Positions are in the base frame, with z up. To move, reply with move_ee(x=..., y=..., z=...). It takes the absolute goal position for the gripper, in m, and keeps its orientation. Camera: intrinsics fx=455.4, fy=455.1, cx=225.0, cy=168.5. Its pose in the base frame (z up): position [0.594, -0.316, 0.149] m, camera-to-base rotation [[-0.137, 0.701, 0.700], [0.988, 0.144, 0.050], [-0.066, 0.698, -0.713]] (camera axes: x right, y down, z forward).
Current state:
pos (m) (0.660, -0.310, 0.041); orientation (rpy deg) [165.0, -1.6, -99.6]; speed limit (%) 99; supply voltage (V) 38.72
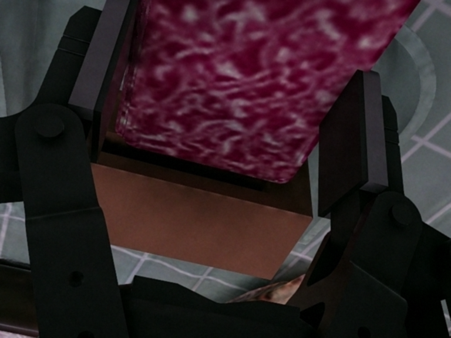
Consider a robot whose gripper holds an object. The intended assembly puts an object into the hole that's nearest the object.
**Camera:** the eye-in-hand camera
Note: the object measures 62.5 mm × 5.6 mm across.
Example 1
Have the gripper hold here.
move_ee(x=0.660, y=-0.310, z=0.041)
